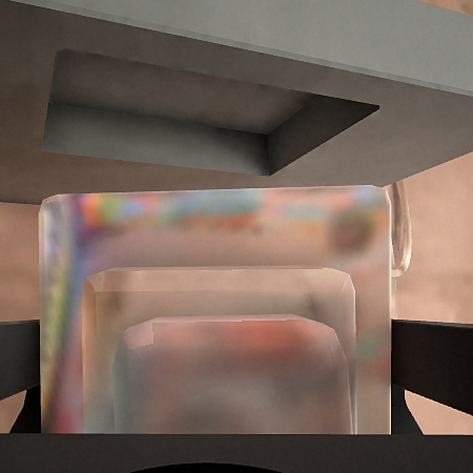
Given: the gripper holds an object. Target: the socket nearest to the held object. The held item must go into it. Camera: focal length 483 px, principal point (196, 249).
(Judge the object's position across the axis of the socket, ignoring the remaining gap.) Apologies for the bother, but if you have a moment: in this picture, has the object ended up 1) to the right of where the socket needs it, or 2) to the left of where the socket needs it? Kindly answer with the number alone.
1

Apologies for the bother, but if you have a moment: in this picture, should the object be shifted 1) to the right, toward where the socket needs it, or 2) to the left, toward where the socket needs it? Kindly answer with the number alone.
2

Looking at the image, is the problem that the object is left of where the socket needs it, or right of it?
It's right of it.

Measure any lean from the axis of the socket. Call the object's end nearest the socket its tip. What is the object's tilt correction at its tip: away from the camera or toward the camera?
The tip needs 10° away from the camera.

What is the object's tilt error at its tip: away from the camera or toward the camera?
The tip is off by 10° toward the camera.

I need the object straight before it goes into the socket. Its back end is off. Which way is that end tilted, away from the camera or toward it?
Away from the camera.
